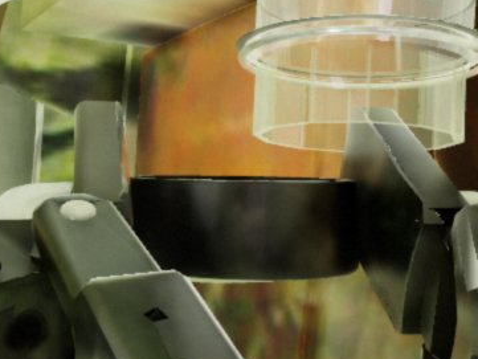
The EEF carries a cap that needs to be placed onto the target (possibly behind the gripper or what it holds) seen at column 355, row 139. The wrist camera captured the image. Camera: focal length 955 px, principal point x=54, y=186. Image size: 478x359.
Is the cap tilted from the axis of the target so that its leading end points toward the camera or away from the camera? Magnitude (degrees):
9° toward
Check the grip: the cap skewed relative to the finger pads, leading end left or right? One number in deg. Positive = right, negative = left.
-1
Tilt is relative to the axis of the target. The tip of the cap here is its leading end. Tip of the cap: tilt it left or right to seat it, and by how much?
Right by 3°
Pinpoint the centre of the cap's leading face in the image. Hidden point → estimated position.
x=237, y=176
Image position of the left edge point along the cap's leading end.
x=125, y=175
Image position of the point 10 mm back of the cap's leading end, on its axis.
x=236, y=235
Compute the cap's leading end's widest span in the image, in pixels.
233
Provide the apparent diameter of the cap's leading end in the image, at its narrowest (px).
7
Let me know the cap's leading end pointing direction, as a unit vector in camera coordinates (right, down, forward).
[0.00, -1.00, -0.04]
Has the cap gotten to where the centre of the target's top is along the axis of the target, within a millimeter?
no
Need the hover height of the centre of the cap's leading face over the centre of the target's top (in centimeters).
0.73
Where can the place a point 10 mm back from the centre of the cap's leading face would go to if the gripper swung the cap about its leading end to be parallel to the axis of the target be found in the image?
x=233, y=235
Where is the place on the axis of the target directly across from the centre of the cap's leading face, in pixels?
x=353, y=183
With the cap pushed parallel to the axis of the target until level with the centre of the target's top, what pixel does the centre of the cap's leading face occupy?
x=240, y=133
